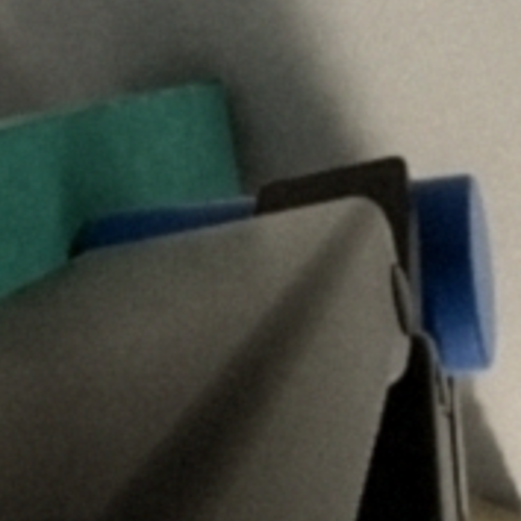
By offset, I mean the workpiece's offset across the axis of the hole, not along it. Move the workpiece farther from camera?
Yes
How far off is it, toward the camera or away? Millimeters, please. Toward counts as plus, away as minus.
+2.2 mm
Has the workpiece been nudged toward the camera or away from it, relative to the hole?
Toward it
